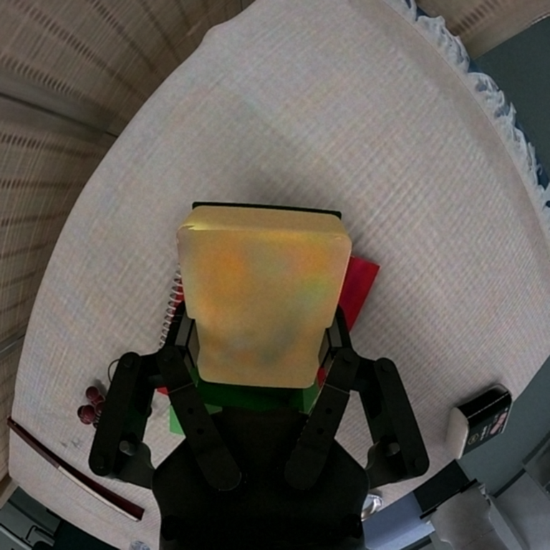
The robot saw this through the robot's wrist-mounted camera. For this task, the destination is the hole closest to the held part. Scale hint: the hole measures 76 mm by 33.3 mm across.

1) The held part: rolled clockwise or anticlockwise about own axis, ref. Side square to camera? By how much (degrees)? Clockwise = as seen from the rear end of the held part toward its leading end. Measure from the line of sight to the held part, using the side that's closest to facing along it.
Clockwise, 1°

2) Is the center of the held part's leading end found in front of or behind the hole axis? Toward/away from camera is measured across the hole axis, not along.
Behind

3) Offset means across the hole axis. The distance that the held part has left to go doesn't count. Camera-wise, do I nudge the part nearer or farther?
nearer

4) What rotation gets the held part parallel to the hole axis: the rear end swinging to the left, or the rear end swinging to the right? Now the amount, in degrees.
Right, 13°

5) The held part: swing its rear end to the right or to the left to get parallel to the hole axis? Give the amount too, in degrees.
Right, 13°
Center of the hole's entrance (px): [252, 391]
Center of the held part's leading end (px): [257, 368]
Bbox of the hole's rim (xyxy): [192, 360, 304, 420]
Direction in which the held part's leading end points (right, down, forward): [-0.07, 0.83, 0.56]
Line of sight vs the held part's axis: 36°
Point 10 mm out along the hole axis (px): [255, 384]
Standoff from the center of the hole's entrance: 12.7 mm
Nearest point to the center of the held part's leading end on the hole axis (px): [257, 382]
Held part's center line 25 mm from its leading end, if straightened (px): [268, 346]
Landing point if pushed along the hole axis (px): [252, 378]
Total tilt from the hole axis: 14°
